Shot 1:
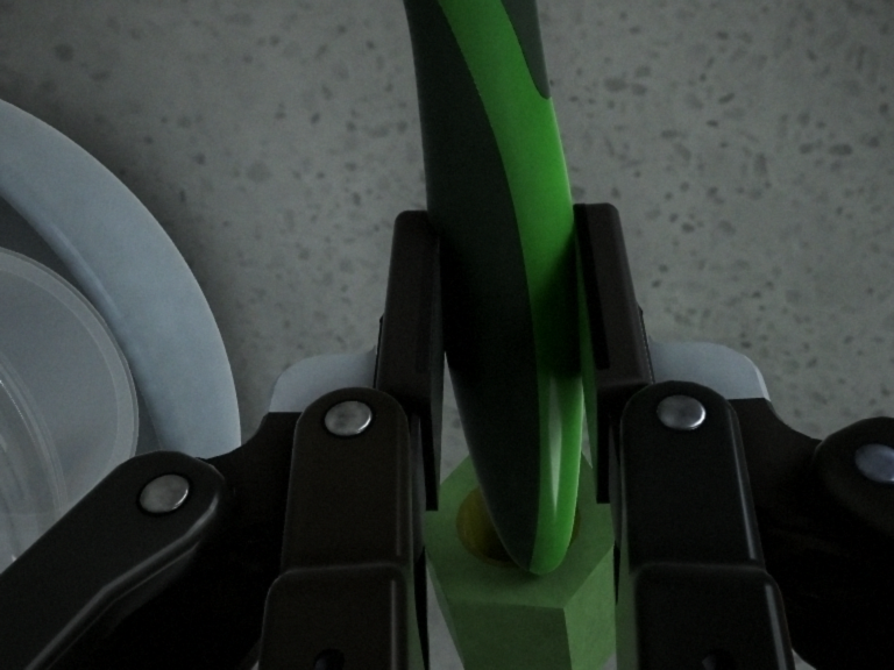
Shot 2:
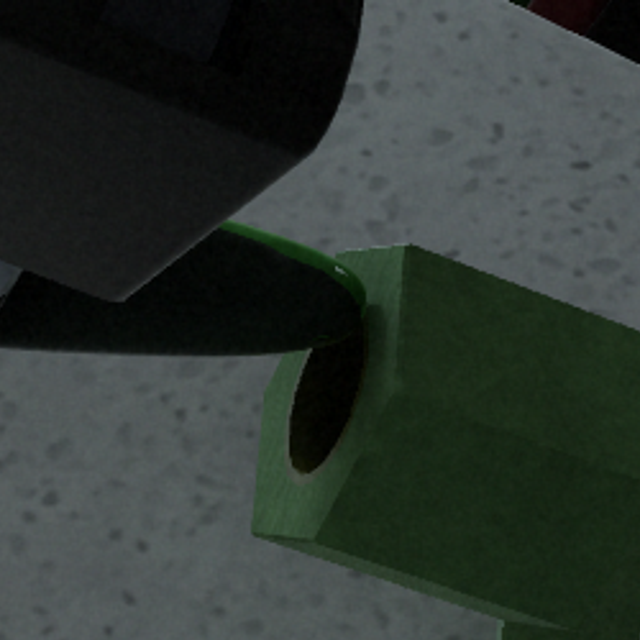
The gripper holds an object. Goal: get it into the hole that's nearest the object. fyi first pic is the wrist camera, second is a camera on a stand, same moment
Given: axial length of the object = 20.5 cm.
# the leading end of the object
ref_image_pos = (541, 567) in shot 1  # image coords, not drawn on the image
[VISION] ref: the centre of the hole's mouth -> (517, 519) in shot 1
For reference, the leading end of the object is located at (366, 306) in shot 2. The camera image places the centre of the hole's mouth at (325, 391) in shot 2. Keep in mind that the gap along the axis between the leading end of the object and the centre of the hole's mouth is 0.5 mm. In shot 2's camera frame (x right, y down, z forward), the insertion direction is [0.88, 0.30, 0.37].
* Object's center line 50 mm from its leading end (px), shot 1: (505, 297)
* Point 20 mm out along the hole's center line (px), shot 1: (504, 447)
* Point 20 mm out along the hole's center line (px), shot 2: (160, 332)
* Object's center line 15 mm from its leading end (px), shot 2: (228, 288)
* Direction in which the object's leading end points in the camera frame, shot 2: [0.98, 0.12, 0.17]
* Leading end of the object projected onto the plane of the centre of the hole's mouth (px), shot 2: (370, 308)
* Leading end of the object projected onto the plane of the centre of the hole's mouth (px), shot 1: (542, 569)
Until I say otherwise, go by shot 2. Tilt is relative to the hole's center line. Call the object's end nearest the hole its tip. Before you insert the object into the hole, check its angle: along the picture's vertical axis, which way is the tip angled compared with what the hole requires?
Up
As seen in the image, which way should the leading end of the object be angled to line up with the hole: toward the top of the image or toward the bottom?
bottom
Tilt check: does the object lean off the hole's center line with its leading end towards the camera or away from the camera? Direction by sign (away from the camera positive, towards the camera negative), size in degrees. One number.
-11
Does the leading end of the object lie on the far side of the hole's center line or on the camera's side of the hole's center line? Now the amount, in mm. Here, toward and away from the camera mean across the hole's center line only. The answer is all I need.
Camera's side, 4.2 mm
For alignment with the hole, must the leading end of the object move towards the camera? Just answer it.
No
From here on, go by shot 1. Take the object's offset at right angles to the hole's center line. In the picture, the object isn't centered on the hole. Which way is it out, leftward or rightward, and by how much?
Rightward, 2.7 mm
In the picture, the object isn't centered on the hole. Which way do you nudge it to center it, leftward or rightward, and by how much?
Leftward, 2.7 mm
